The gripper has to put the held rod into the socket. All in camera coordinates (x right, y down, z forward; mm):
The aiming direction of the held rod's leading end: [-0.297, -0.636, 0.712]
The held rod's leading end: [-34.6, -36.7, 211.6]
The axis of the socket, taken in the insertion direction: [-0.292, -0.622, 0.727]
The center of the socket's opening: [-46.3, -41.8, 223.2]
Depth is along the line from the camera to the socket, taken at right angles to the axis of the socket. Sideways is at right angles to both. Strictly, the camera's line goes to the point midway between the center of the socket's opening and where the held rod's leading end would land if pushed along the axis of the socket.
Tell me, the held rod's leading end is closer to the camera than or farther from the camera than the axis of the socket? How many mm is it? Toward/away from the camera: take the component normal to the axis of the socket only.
Closer, 2.5 mm

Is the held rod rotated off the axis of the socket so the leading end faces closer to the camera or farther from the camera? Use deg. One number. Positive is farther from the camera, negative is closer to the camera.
-1.2

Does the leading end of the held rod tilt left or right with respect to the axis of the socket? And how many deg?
Left, 0.2°

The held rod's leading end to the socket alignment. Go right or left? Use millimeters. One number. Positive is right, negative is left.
-8.2
